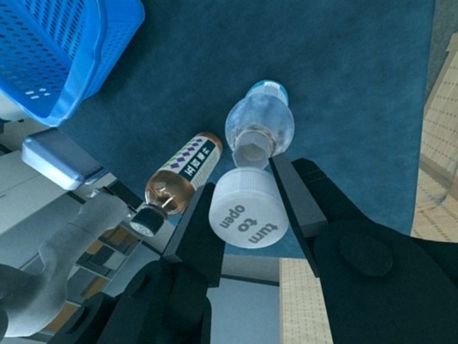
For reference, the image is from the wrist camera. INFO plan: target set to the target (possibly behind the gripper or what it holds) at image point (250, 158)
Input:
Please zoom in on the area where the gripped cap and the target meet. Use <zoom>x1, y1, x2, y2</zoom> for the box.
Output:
<zoom>170, 80, 330, 240</zoom>
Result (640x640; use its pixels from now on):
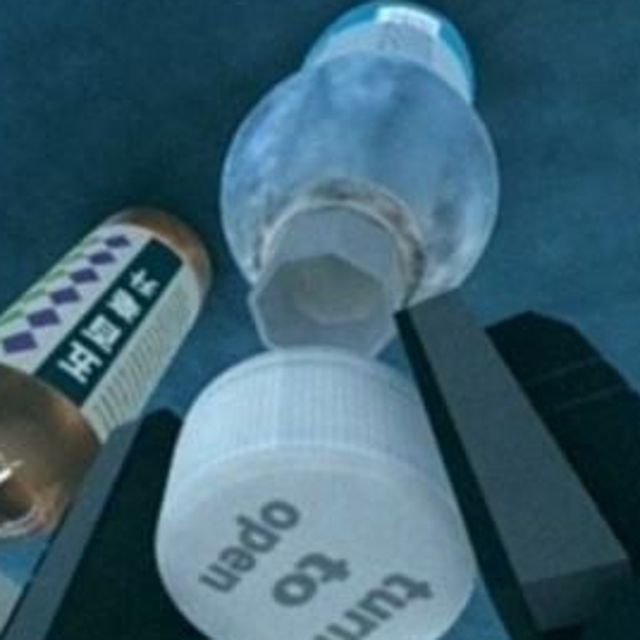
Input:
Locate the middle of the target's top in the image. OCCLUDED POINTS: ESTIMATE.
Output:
(321, 315)
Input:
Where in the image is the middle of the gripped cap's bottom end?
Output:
(311, 463)
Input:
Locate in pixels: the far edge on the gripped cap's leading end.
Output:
(289, 555)
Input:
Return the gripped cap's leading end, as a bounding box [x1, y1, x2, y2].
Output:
[181, 345, 450, 558]
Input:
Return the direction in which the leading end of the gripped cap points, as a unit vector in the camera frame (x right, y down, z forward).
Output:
[0.13, -0.48, 0.87]
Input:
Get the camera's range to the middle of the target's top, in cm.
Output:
9.3 cm
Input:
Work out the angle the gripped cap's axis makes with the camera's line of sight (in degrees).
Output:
38 degrees
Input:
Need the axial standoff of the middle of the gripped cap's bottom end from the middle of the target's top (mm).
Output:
34.1 mm
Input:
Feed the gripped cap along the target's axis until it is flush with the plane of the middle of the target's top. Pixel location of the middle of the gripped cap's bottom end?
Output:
(345, 308)
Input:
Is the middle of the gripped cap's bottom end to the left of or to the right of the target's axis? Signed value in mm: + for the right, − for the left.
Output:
3.6
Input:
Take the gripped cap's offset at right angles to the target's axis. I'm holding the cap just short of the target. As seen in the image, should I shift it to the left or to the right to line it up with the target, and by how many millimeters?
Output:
To the left, 3.6 mm
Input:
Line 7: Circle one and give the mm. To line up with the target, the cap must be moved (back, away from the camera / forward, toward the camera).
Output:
Back, away from the camera, 2.4 mm
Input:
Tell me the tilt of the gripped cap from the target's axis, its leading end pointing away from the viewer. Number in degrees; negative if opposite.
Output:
11
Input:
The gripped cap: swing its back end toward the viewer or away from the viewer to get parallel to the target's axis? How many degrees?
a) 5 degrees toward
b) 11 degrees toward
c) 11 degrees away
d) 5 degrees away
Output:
c
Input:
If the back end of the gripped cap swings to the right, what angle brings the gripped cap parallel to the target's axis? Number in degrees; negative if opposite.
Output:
-7
